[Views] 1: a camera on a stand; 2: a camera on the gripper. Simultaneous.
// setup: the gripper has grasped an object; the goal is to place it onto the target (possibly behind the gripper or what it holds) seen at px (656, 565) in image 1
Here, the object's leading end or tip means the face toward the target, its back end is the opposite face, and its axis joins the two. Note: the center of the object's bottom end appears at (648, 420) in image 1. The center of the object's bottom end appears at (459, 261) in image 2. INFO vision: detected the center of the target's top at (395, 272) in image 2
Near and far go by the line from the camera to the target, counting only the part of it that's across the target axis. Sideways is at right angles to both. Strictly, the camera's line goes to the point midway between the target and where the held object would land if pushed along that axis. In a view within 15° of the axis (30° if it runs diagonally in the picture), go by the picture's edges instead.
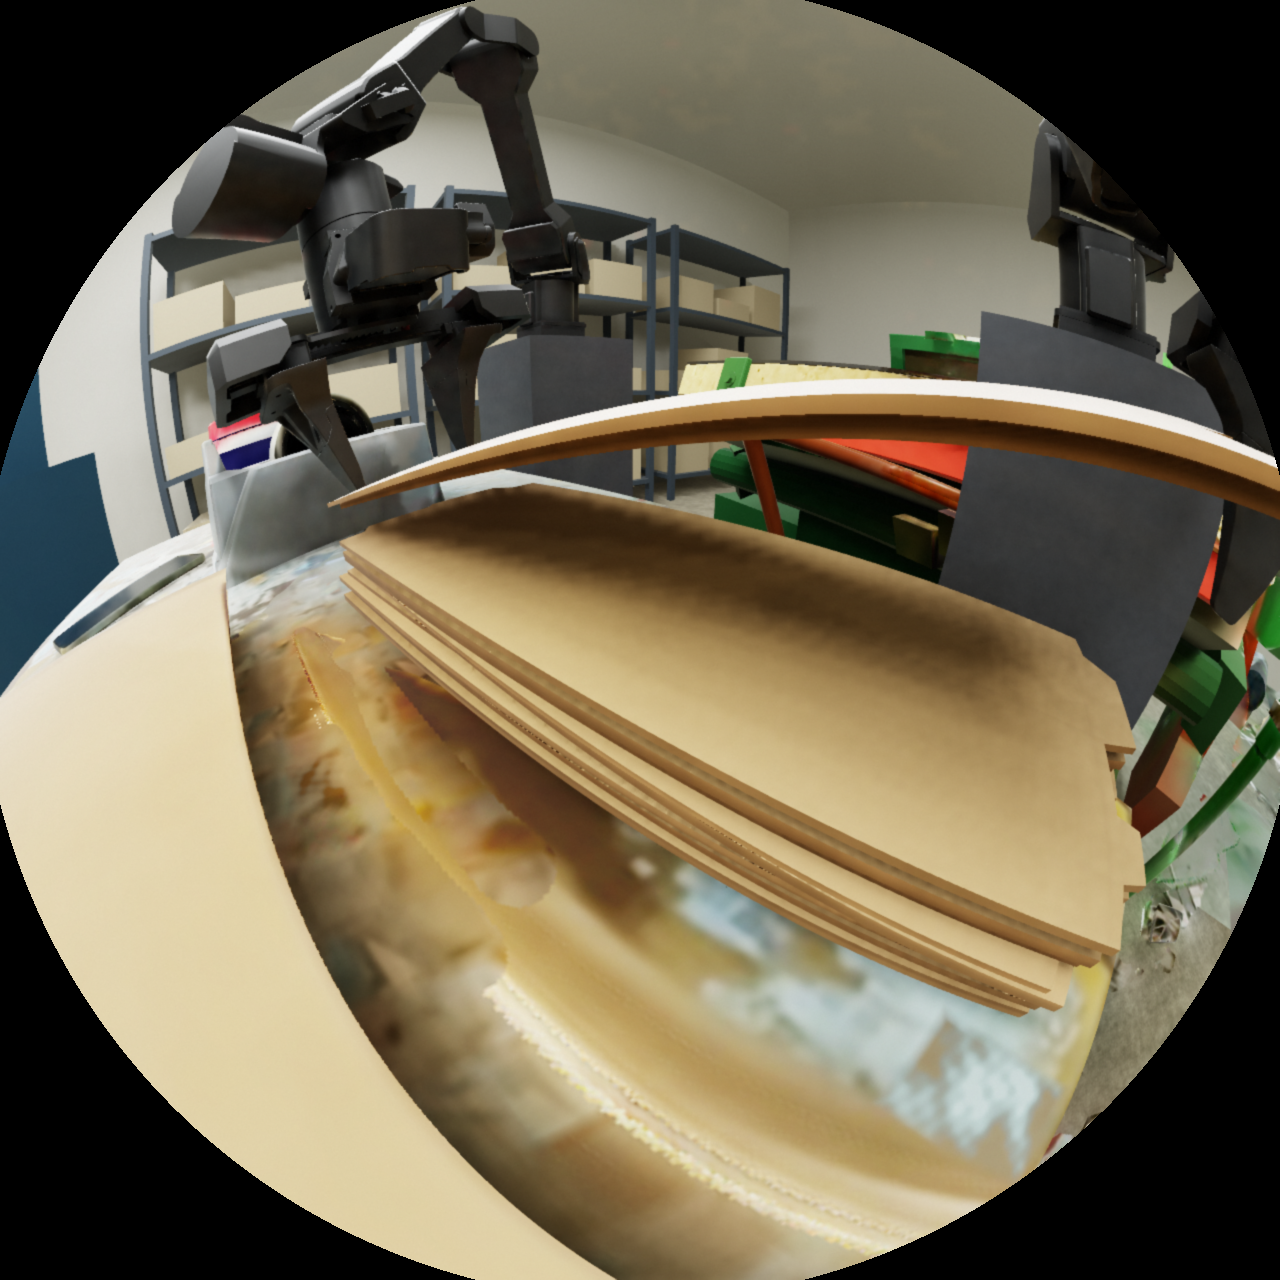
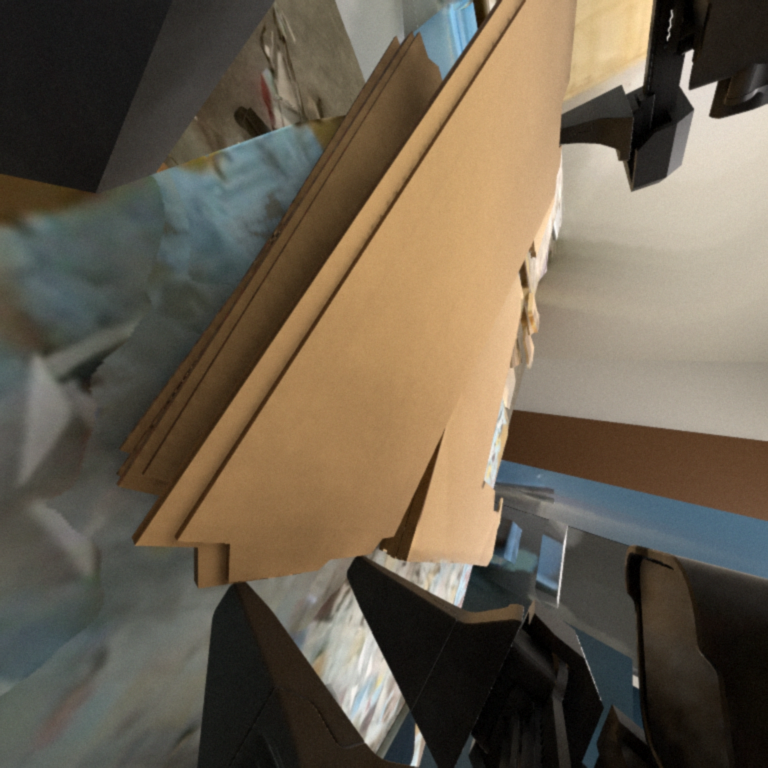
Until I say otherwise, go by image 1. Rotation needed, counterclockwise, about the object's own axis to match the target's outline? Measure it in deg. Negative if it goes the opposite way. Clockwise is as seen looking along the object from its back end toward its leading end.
0

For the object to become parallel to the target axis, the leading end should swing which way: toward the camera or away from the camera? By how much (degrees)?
1° away

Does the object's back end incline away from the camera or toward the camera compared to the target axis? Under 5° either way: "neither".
neither

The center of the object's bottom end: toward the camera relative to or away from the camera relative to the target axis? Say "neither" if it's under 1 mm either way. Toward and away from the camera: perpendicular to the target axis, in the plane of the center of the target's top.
Away

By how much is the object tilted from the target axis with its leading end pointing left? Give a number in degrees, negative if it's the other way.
-12
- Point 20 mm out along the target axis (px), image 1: (657, 504)
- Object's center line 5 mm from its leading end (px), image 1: (644, 404)
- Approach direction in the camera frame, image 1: [0.00, 0.85, 0.52]
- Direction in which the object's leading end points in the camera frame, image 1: [0.20, 0.84, 0.50]
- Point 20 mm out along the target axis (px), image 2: (423, 266)
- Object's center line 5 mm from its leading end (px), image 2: (468, 261)
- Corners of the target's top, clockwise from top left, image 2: (426, 20), (477, 200), (362, 540), (113, 520)
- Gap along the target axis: 44.7 mm
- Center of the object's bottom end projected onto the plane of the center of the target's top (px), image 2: (387, 276)
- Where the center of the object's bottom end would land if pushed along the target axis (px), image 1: (646, 556)

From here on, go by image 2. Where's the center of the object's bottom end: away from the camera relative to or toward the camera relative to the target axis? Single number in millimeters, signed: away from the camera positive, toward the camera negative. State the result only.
-8.6

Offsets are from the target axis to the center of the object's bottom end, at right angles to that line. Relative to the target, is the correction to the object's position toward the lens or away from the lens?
Away from the lens
